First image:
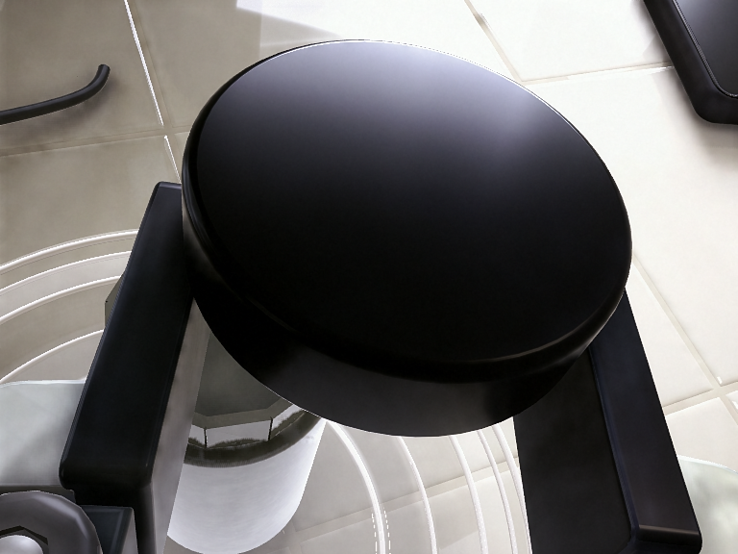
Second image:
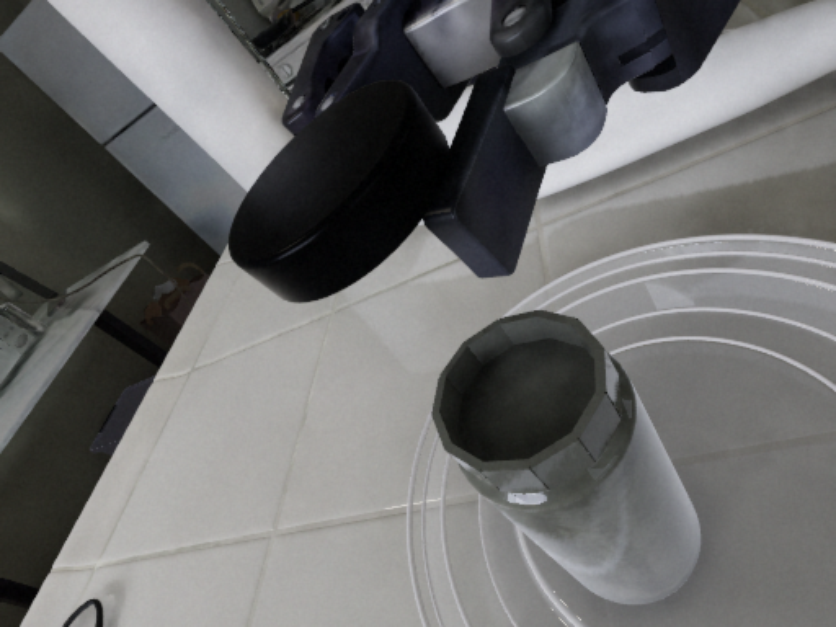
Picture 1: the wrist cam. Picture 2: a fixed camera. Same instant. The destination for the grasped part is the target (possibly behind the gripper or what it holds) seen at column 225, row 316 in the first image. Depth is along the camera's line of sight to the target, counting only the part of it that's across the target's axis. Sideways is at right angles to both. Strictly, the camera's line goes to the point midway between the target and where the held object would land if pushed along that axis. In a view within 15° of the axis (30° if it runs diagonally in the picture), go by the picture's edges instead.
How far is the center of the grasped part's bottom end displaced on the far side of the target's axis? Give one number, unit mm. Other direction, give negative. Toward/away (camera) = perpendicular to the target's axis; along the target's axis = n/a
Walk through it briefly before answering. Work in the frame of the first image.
The first image: bottom at (393, 249), target at (225, 316)
The second image: bottom at (353, 209), target at (512, 383)
Let g be the gap along the axis, d the offset away from the first image's camera, and s the offset to the right in the first image
s ≈ 20.8 mm
In the first image it looks 7.3 mm out along the axis: 0.49 g + 0.86 d - 0.16 s = 7.3
In the second image it looks 45.5 mm out along the axis: 0.65 g - 0.46 d + 0.6 s = 45.5
Solving: g = 42.4 mm, d = -11.8 mm
=> -11.8
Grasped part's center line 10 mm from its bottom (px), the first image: (414, 186)
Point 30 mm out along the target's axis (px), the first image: (225, 206)
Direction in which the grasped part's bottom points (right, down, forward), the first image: [-0.19, 0.60, 0.77]
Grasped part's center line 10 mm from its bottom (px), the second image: (318, 173)
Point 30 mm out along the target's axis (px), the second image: (441, 292)
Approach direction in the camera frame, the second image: [0.53, 0.61, 0.59]
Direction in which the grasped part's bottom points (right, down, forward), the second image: [0.57, 0.54, 0.62]
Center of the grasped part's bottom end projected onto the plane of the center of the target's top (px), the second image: (455, 334)
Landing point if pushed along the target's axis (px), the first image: (339, 396)
